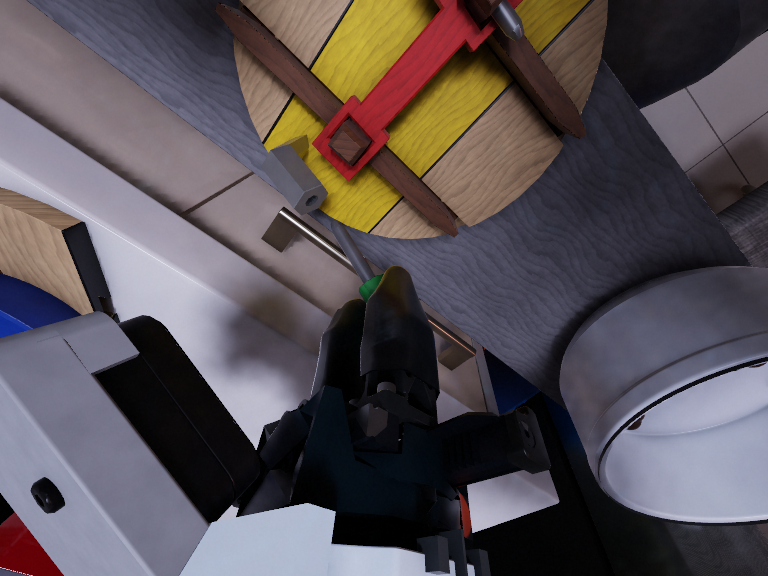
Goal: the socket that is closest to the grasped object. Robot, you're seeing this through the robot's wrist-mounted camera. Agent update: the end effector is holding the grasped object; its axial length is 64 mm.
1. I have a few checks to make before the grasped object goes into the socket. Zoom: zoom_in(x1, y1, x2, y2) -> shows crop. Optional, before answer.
zoom_in(280, 160, 390, 270)
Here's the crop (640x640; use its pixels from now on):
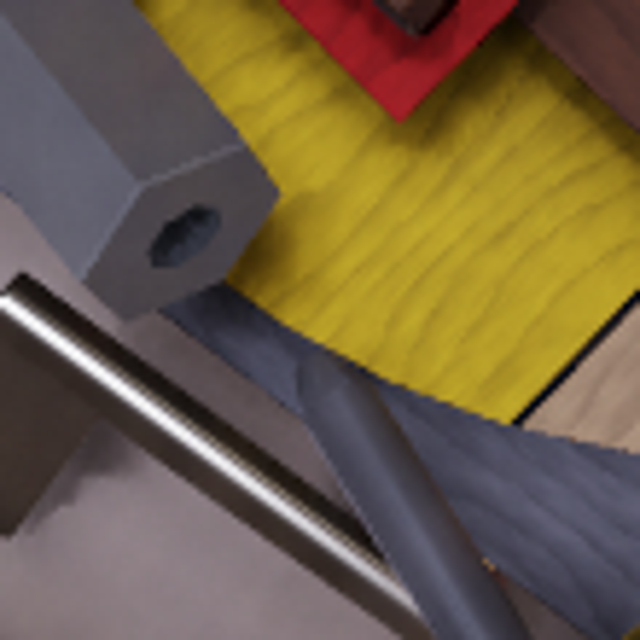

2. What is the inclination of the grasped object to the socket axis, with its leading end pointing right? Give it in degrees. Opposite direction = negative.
6.5

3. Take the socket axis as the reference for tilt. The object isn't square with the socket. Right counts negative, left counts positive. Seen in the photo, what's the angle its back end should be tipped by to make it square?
-6.5°

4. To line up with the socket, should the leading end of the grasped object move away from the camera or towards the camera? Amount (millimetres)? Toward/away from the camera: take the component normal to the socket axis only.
0 mm

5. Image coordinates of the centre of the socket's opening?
(184, 237)

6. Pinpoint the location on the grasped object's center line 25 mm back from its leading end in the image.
(451, 585)

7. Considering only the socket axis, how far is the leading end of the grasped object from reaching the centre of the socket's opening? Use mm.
17 mm

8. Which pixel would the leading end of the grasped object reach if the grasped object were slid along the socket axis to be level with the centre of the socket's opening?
(201, 226)

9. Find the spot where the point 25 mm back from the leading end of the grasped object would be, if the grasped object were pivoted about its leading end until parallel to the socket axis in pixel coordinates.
(478, 569)
